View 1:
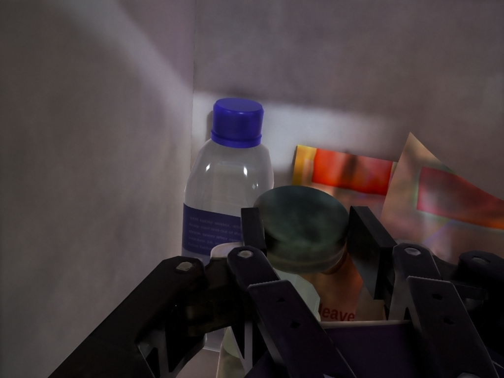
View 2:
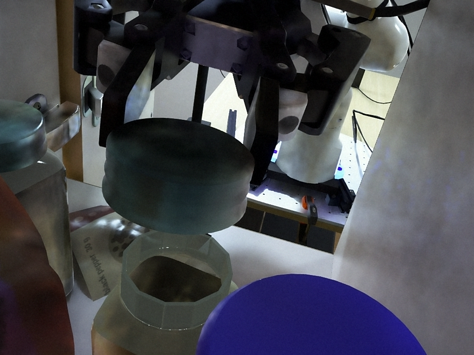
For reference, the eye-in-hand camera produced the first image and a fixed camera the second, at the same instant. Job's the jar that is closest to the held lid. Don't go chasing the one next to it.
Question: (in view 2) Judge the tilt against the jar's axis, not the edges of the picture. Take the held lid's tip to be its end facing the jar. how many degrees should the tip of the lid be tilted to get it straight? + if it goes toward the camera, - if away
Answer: -6°

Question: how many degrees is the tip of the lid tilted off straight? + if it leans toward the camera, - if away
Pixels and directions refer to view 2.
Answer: +6°

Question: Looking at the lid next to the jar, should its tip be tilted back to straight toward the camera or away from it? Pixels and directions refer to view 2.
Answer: Its tip should be tilted back away from the camera.

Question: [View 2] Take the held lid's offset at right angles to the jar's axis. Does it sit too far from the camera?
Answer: No.

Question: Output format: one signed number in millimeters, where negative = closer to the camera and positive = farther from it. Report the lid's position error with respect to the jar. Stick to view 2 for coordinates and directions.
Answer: -2.5

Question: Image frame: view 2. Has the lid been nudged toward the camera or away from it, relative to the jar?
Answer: Toward it

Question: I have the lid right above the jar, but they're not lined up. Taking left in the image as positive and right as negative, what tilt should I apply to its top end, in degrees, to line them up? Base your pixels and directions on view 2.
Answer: 3°

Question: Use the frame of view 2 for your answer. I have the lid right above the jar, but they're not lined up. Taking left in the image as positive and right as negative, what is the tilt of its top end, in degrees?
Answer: -3°

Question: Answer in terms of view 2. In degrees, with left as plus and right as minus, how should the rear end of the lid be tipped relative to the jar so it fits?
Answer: +3°

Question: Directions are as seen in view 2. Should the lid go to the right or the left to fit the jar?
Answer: It should go to the right.

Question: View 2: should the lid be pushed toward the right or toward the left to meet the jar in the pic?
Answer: toward the right

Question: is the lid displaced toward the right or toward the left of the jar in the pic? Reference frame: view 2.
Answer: toward the left
